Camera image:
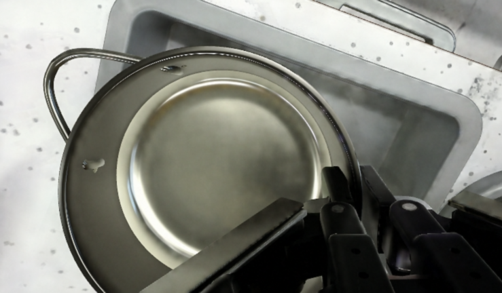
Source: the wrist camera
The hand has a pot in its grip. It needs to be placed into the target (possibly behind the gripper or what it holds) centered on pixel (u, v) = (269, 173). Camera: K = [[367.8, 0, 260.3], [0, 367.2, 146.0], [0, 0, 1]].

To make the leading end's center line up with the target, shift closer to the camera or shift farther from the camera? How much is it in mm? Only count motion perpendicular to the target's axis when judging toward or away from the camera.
farther, 15.5 mm
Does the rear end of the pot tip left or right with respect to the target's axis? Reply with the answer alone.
left
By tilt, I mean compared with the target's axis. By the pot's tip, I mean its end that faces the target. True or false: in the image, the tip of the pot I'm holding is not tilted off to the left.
True
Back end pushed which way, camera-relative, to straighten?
Away from the camera.
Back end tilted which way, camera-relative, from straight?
Toward the camera.
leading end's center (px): (227, 174)
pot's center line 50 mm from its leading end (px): (213, 197)
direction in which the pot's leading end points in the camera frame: [0.04, -0.12, 0.99]
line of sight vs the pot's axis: 14°
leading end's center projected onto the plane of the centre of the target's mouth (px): (232, 150)
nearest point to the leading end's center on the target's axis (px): (270, 200)
